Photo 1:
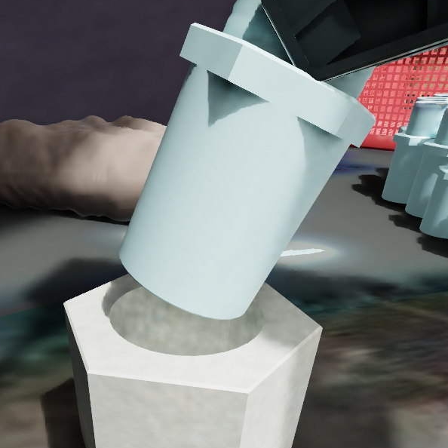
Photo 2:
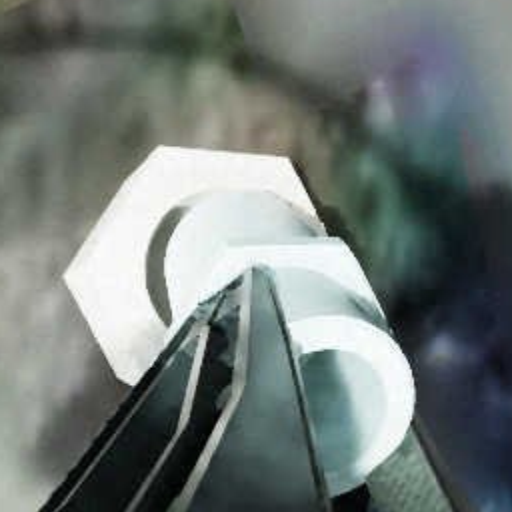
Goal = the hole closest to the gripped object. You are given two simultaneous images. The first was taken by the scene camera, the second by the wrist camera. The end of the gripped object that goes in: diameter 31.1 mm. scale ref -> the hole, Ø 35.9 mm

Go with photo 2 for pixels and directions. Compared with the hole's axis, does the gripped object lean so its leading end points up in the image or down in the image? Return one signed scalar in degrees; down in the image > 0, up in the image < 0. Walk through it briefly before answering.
Leading end at (239, 262)
50 mm back along its center line: (300, 373)
If it were straight, that would be at (355, 240)
The difference has a component of 120.4 px down in the image
At about 7.23 px/mm, that's 120.4 / 7.23 = 16.7 mm
Its back end leans asin(16.7 / 50) = 20° that way, so its leading end points up in the image
Final answer: -20
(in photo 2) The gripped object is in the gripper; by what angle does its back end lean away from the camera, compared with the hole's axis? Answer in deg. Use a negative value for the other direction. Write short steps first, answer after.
Leading end at (239, 262)
50 mm back along its center line: (300, 373)
If it were straight, that would be at (355, 240)
The difference has a component of 66.7 px towards the camera
At about 6.41 px/mm, that's 66.7 / 6.41 = 10.4 mm
Its back end leans asin(10.4 / 50) = 12° that way, so its leading end points away from the camera
Final answer: -12
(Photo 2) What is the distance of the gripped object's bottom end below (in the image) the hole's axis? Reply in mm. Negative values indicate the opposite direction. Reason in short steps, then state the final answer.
Leading end at (239, 262), hole at (225, 268)
Gap along the axis ≈ 8.7 mm
Pushed straight in, it lands at (227, 265)
Its miss has a component of 3.1 px up in the image
Scale that way ≈ 4.55 px/mm
Offset = 3.1 / 4.55 = 0.7 mm
Final answer: -0.7
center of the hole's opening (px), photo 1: (185, 312)
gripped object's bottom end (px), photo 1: (183, 278)
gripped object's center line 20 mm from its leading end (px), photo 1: (226, 192)
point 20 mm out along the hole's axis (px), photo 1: (189, 227)
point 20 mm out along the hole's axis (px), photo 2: (257, 263)
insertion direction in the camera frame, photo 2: [-0.38, 0.16, 0.91]
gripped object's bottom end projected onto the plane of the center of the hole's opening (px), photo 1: (182, 312)
